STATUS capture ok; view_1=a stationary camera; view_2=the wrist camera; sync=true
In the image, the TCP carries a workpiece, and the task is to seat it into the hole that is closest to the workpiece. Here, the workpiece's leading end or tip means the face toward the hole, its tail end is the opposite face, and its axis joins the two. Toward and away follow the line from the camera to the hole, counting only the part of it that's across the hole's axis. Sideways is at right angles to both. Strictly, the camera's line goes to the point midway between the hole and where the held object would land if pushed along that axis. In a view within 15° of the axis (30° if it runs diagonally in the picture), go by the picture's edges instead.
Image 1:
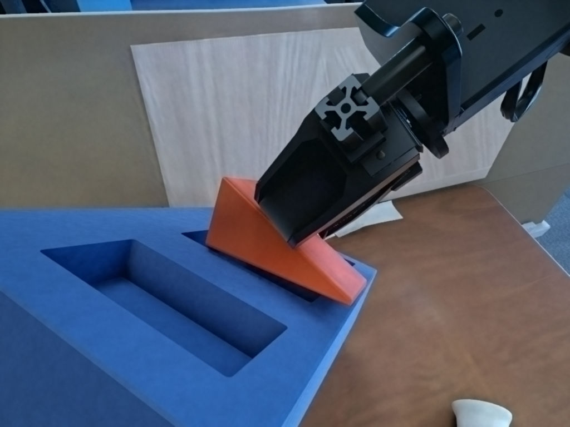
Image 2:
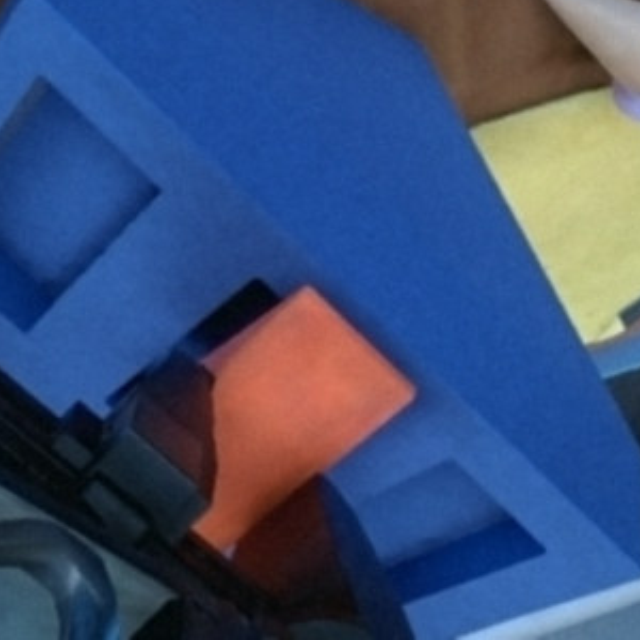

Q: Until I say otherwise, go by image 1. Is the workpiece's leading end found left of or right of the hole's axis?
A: right
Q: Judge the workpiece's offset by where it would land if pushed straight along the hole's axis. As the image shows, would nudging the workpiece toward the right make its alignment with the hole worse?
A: Yes
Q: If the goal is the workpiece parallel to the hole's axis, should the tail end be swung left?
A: no
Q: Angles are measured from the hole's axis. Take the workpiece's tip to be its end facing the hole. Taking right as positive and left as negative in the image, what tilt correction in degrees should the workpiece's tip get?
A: -5°
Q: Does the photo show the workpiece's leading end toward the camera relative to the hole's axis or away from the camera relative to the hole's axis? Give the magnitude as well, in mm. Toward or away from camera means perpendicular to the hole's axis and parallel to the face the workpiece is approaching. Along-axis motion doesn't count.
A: toward, 8 mm
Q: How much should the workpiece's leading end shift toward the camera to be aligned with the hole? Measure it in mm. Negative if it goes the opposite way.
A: -8
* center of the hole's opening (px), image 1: [259, 259]
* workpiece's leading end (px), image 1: [286, 266]
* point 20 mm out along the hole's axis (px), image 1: [276, 214]
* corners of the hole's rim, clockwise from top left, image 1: [179, 233], [221, 228], [333, 284], [312, 303]
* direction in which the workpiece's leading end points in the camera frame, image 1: [-0.28, 0.95, 0.15]
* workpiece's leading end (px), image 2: [270, 393]
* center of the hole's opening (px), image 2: [225, 392]
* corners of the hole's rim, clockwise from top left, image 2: [102, 401], [256, 275], [369, 381], [199, 484]
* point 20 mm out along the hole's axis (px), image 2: [187, 459]
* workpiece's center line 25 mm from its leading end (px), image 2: [221, 491]
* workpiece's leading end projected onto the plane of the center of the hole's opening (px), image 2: [277, 379]
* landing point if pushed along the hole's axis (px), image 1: [283, 275]
